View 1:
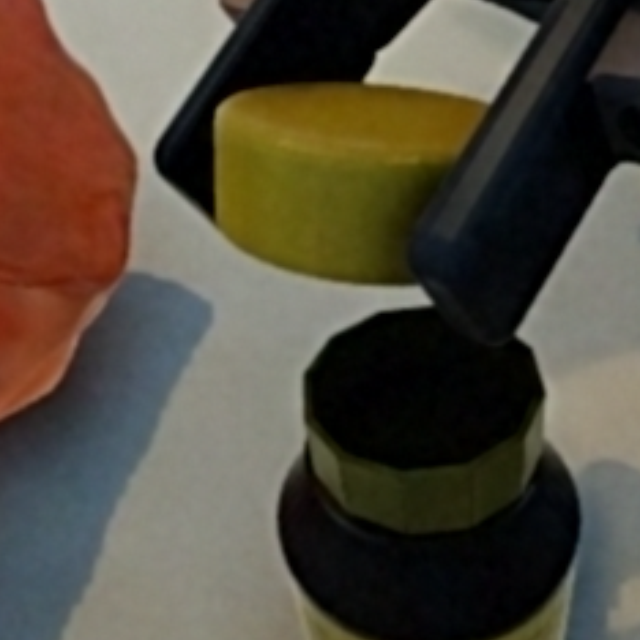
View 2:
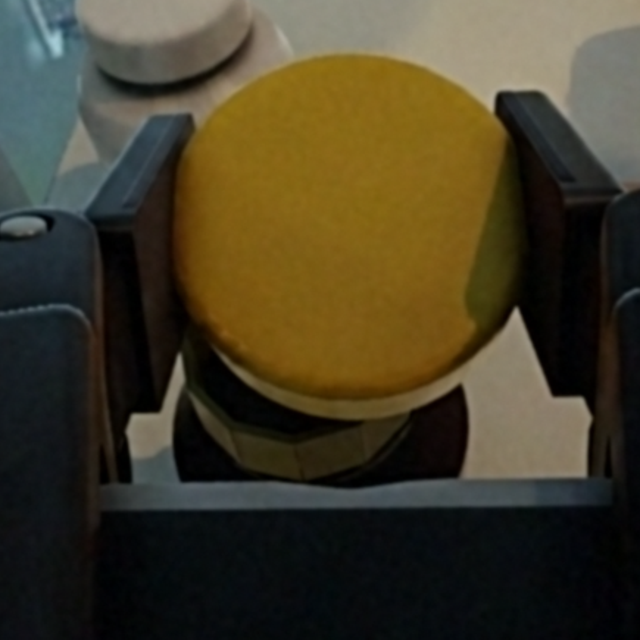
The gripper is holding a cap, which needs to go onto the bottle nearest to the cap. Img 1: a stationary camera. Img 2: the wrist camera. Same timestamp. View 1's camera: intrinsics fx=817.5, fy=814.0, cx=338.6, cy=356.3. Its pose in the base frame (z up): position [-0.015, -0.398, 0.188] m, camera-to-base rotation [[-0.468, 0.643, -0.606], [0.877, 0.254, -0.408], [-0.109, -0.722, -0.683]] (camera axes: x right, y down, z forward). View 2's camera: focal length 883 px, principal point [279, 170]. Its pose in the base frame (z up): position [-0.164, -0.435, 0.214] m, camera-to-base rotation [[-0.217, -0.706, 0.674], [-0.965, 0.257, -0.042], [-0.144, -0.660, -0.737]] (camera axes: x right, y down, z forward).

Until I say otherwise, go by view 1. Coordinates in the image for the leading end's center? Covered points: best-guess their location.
[369, 231]
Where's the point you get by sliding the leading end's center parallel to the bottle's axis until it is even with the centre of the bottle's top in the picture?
[380, 345]
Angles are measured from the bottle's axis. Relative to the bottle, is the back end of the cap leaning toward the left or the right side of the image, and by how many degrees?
Toward the right side, 9 degrees
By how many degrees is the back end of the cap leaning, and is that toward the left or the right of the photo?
9°, toward the right.
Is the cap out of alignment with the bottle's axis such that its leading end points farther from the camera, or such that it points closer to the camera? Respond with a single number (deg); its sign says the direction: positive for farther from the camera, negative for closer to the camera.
-15
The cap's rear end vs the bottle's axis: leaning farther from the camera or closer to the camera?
Farther
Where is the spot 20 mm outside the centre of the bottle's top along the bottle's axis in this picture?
[413, 276]
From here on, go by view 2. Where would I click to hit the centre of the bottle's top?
[295, 328]
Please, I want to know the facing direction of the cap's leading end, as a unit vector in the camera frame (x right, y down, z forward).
[0.09, 0.41, 0.91]
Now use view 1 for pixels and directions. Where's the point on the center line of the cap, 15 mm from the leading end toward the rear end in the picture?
[377, 121]
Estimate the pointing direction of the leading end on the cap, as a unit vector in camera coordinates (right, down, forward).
[-0.06, 0.88, 0.48]
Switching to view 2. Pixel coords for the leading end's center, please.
[349, 254]
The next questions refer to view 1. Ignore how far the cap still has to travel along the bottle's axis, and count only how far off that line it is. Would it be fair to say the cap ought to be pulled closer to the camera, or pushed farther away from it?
pulled
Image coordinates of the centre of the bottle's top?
[419, 382]
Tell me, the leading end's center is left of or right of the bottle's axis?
Left
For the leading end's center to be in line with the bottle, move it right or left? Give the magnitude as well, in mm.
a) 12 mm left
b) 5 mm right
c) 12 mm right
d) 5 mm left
b
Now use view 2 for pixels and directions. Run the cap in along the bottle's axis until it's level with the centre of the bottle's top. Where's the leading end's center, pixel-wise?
[362, 341]
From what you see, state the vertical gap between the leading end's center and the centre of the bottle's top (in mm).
22 mm
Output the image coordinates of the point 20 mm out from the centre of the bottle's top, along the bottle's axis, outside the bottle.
[275, 249]
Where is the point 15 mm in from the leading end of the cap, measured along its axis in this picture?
[347, 211]
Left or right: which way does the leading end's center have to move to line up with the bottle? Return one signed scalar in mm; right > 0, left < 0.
-9
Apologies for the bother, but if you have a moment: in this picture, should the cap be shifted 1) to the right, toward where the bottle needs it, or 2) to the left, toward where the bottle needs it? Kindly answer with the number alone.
2
